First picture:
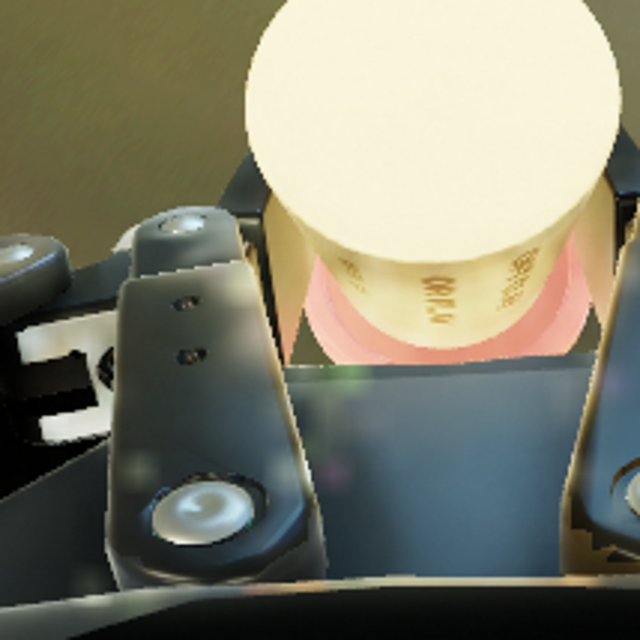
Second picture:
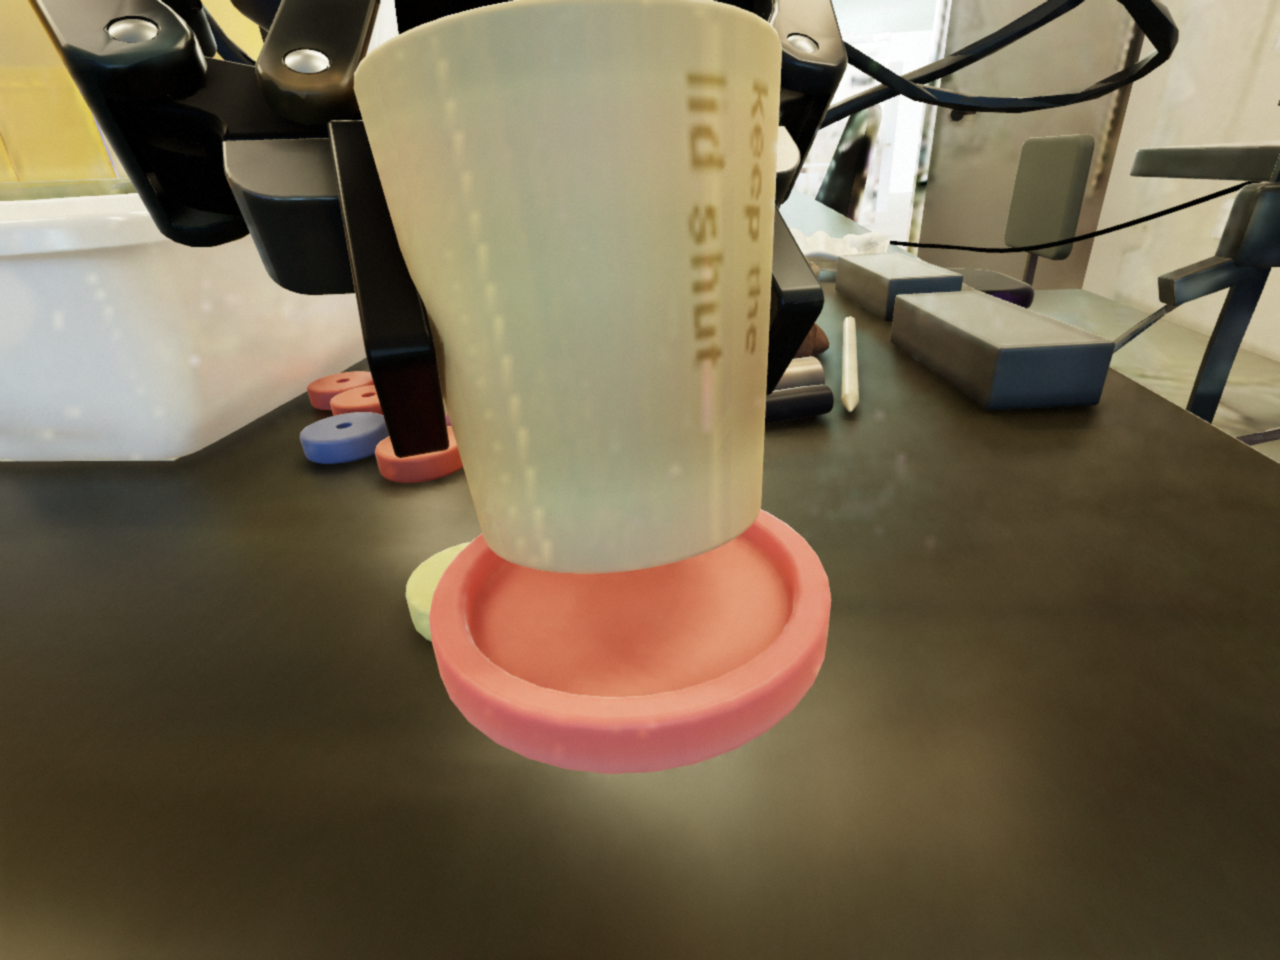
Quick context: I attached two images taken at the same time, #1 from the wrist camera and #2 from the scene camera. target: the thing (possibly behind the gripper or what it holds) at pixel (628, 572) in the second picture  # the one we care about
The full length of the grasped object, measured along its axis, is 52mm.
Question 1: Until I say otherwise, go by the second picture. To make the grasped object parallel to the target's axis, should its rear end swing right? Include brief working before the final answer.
Bottom at (622, 513)
50 mm back along its center line: (574, 101)
If it were straight, that would be at (591, 87)
The difference has a component of 19.1 px left
At about 9.29 px/mm, that's 19.1 / 9.29 = 2.1 mm
Its rear end leans asin(2.1 / 50) = 2° that way, so its bottom points right
So: yes
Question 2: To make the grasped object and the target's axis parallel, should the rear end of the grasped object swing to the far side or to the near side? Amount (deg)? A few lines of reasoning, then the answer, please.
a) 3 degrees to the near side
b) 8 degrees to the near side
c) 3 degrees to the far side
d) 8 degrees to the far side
If it were straight, the grasped object would be seen about 61° from end-on
It's seen about 69° from end-on
Its rear end leans 69 - 61 = 8° to the far side, so its bottom points to the near side
So: b
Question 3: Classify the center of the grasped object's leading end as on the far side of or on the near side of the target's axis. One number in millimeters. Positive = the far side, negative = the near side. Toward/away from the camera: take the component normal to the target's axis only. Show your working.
The second picture: bottom at (622, 513), target at (628, 572)
The first picture: bottom at (442, 242), target at (446, 253)
Let g be the gap along the axis, d the offset away from the second picture's camera, and s the offset to the right in the second picture
s ≈ -0.3 mm
In the second picture it looks 8.1 mm out along the axis: 0.82 g + 0.57 d = 8.1
In the first picture it looks 1.8 mm out along the axis: 0.49 g - 0.83 d + 0.26 s = 1.8
Solving: g = 8.1 mm, d = 2.5 mm
So: 2.5
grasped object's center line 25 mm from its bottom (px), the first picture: (438, 180)
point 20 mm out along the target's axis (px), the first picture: (443, 191)
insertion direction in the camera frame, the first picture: [0.09, 0.50, 0.86]
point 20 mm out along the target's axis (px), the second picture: (619, 439)
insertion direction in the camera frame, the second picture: [0.05, 0.89, 0.44]
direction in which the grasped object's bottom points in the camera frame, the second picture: [0.10, 0.95, 0.31]
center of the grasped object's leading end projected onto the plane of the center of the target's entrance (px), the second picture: (626, 562)
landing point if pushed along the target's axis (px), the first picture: (444, 265)
